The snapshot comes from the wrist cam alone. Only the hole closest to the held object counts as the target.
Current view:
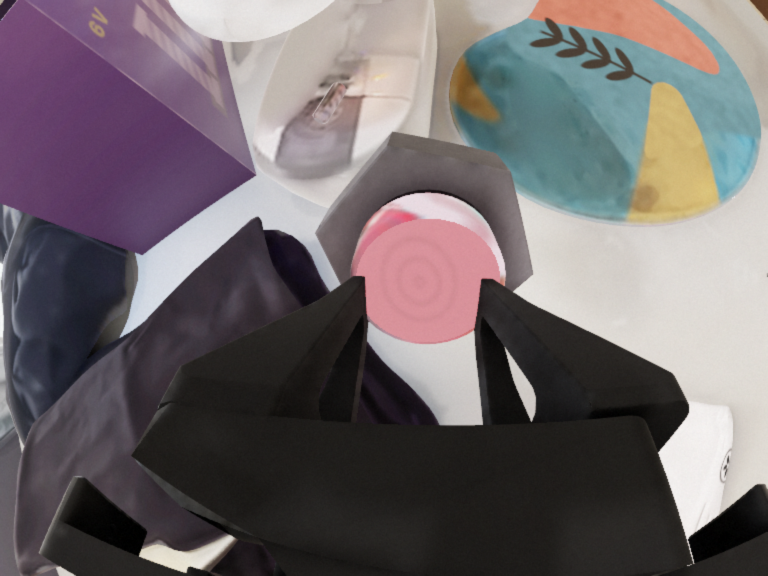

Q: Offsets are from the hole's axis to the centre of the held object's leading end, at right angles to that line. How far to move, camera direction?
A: 2 mm away from the camera.
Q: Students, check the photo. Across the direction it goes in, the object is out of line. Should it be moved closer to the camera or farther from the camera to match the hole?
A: Farther
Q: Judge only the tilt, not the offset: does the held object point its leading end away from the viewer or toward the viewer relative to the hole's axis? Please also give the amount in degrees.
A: 0 degrees
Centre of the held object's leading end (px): (426, 257)
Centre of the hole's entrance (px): (427, 253)
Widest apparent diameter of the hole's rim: 134 px
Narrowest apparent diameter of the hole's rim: 118 px
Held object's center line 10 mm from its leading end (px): (427, 272)
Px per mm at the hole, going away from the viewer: 2.5
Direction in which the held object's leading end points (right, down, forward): [0.07, -0.54, 0.84]
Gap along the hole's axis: 7 mm
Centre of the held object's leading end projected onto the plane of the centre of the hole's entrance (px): (426, 247)
